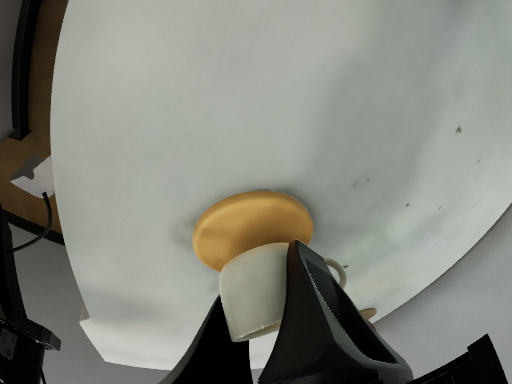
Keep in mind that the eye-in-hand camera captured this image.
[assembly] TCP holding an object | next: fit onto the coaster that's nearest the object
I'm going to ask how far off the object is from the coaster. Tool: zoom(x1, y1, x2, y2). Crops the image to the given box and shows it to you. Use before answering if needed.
zoom(150, 170, 340, 360)
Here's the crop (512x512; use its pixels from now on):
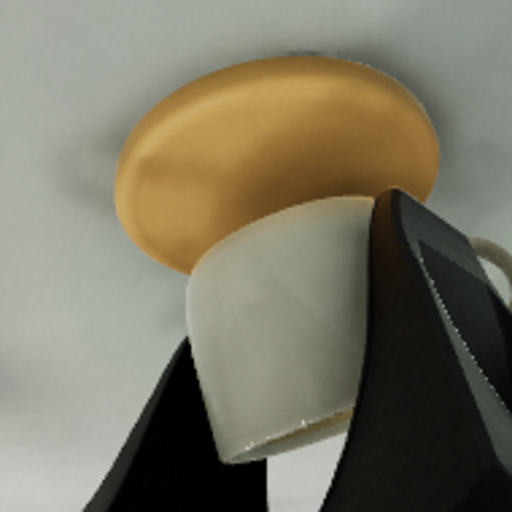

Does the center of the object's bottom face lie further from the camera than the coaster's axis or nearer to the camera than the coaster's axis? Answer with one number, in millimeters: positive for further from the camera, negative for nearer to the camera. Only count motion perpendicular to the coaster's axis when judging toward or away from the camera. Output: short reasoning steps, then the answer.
Leading end at (290, 246), coaster at (282, 200)
Gap along the axis ≈ 10.3 mm
Pushed straight on, it lands at (282, 208)
Its miss has a component of 8.7 px further from the camera
Scale that way ≈ 2.59 px/mm
Offset = 8.7 / 2.59 = 3.4 mm
So: 3.4

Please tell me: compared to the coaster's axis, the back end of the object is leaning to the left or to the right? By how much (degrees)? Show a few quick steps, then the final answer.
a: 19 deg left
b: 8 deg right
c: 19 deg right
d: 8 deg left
Leading end at (290, 246)
30 mm back along its center line: (339, 374)
If it were straight, that would be at (316, 373)
The difference has a component of 22.6 px to the right
At about 5.17 px/mm, that's 22.6 / 5.17 = 4.4 mm
Its back end leans asin(4.4 / 30) = 8° that way, so its leading end points to the left
So: b

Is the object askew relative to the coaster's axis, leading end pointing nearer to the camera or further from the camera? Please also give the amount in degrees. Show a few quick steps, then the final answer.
If it were straight, the object would be seen about 58° from end-on
It's seen about 69° from end-on
Its back end leans 69 - 58 = 11° further from the camera, so its leading end points nearer to the camera
So: 11 deg nearer

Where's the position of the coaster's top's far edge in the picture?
(298, 278)

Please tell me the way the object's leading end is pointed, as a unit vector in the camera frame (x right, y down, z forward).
[-0.32, -0.73, 0.61]

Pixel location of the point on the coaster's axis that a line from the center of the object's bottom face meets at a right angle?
(290, 238)
